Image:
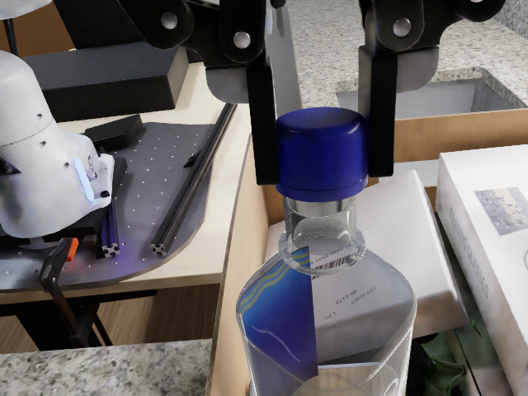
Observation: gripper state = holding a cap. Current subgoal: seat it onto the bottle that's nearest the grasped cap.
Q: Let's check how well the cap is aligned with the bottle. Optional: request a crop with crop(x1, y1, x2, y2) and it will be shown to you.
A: crop(230, 70, 430, 270)
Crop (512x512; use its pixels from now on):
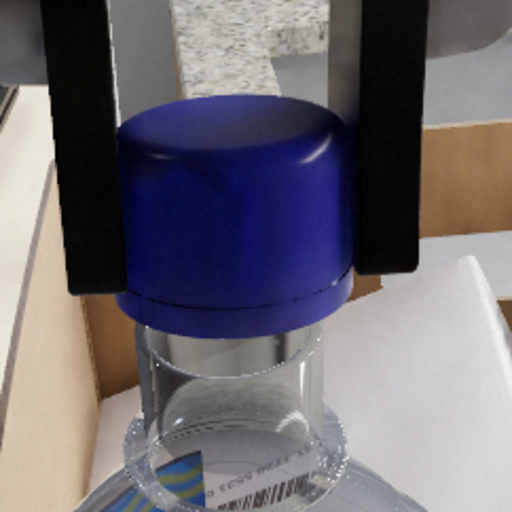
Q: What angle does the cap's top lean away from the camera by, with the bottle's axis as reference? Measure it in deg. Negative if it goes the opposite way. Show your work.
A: Lower end at [231, 287]
20 mm back along its center line: [226, 138]
If it were straight, that would be at [225, 148]
The difference has a component of 12.4 px further from the camera
At about 3.76 px/mm, that's 12.4 / 3.76 = 3.3 mm
Its top leans asin(3.3 / 20) = 9° that way, so its lower end points nearer to the camera
Answer: 9
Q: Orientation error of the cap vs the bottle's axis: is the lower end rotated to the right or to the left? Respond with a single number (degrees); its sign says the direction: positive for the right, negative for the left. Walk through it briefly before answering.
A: Lower end at [231, 287]
20 mm back along its center line: [226, 138]
If it were straight, that would be at [225, 148]
The difference has a component of 1.9 px to the right
At about 8.35 px/mm, that's 1.9 / 8.35 = 0.2 mm
Its top leans asin(0.2 / 20) = 1° that way, so its lower end points to the left
Answer: -1
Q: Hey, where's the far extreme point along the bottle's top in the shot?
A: [225, 274]
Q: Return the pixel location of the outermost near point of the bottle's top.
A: [230, 385]
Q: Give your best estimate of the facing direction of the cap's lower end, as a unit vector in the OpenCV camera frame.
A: [0.09, 0.90, 0.44]
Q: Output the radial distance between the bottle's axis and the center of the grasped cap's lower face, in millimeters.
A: 1.7 mm
